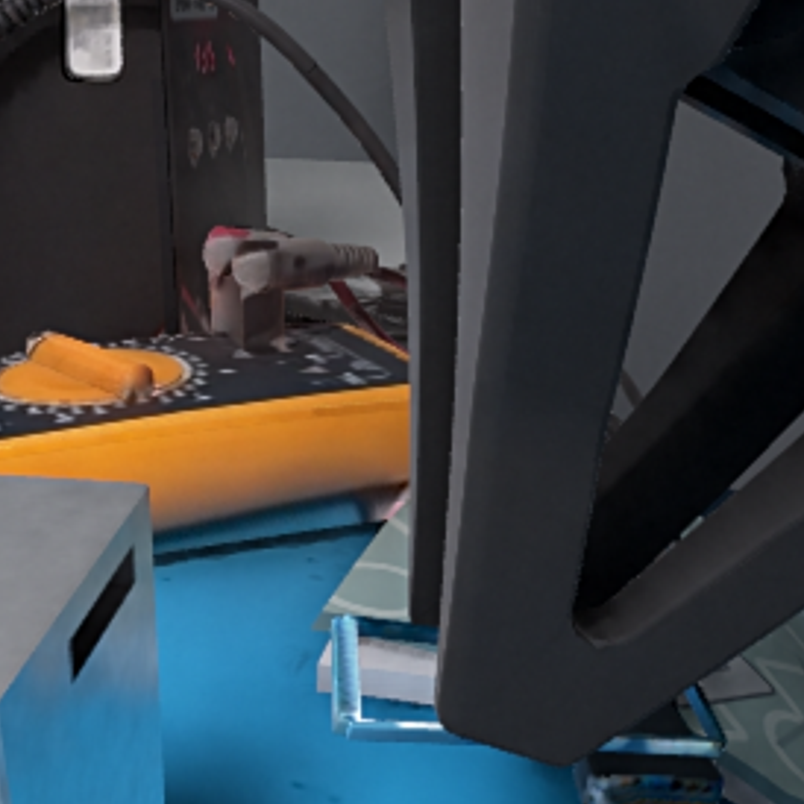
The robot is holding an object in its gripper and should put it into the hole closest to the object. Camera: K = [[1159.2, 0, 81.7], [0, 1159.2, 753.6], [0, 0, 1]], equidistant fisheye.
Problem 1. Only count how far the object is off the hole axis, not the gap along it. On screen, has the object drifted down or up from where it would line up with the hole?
Down
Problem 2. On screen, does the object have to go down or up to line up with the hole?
Up
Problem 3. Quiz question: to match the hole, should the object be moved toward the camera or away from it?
Away from it
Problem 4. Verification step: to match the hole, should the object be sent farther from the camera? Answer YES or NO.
YES
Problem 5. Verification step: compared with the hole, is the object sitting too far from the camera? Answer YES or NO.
NO
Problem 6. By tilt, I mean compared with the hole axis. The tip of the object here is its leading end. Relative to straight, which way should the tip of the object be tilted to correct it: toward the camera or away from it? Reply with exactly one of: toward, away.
away
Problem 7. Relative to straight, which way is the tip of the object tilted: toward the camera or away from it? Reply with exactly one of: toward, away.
toward
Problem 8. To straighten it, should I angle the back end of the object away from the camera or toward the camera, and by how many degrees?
Toward the camera, 13 degrees
